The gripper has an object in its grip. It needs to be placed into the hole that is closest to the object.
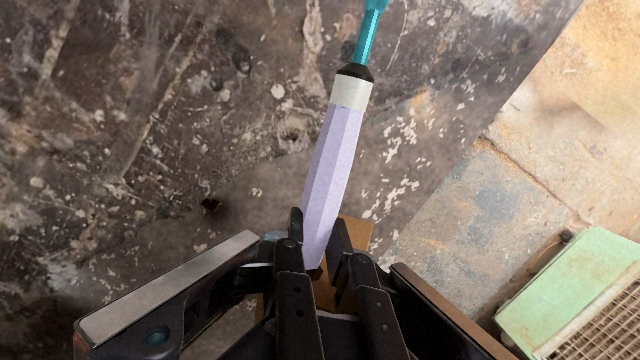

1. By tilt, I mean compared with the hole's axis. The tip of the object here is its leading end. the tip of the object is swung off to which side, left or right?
left

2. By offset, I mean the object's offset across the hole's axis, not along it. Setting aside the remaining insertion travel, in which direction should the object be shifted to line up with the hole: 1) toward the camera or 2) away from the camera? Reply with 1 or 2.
1

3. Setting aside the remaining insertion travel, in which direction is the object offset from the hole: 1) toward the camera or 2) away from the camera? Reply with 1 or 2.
2
